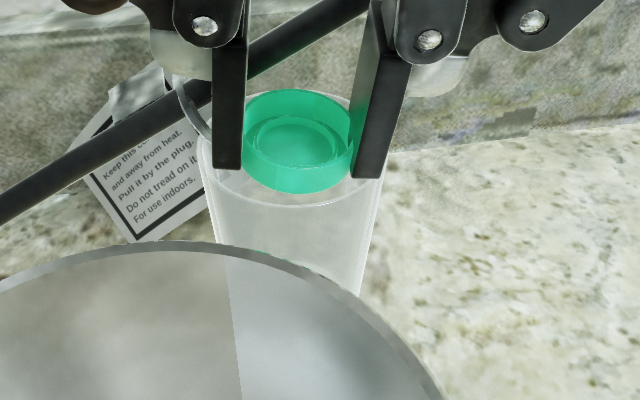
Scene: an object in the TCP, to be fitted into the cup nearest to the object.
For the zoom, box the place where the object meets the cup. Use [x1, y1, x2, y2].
[120, 10, 450, 340]
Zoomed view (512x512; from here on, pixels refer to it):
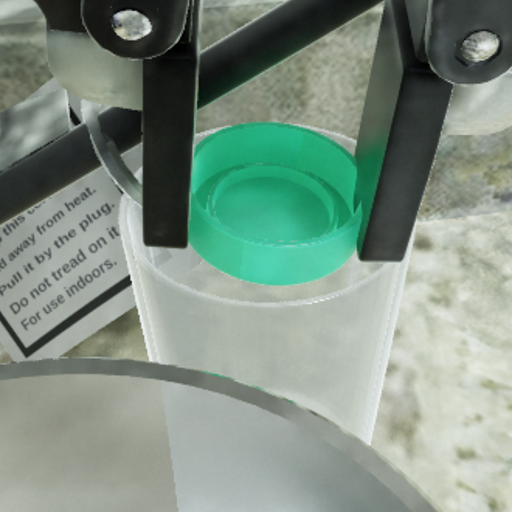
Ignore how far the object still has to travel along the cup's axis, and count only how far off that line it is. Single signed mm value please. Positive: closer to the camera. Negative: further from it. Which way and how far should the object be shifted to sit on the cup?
-10.8
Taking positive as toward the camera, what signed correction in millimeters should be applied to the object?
-10.8 mm
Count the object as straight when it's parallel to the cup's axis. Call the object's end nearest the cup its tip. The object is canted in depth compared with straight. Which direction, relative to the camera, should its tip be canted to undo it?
Toward the camera
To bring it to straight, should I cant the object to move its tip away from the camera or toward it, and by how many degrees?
Tip toward the camera, 4°
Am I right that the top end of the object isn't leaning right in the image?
No
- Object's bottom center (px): (271, 222)
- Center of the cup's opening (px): (268, 203)
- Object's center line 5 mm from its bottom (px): (274, 200)
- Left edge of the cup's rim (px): (126, 204)
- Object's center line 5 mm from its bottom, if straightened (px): (271, 198)
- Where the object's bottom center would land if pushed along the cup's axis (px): (271, 243)
